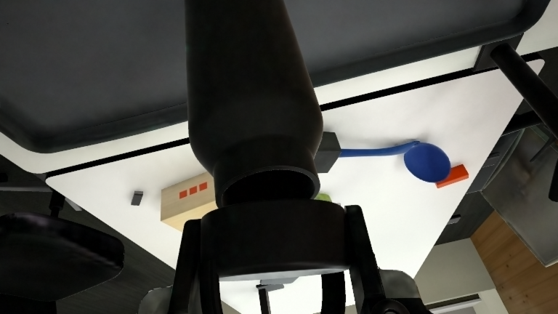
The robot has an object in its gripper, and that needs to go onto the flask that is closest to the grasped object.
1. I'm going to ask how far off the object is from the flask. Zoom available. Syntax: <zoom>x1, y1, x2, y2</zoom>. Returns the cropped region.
<zoom>110, 24, 400, 314</zoom>
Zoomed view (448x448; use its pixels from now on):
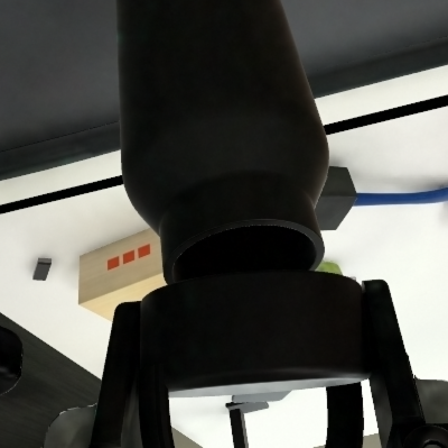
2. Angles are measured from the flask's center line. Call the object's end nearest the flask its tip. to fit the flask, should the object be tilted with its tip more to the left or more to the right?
left
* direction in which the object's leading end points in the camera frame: [-0.07, -0.93, 0.37]
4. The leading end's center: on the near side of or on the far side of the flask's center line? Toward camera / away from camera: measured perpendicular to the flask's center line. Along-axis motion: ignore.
near side
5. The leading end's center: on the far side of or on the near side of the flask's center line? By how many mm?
15.1 mm to the near side
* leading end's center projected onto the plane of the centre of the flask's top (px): (242, 242)
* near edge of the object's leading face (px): (243, 270)
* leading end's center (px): (251, 297)
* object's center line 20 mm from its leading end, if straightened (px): (264, 368)
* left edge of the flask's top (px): (164, 281)
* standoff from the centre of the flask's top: 18.0 mm
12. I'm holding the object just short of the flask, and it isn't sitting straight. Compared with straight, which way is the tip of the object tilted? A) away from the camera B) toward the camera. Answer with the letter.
B
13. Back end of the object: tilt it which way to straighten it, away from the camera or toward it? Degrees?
Toward the camera, 13°
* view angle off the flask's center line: 61 deg
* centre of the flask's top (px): (245, 266)
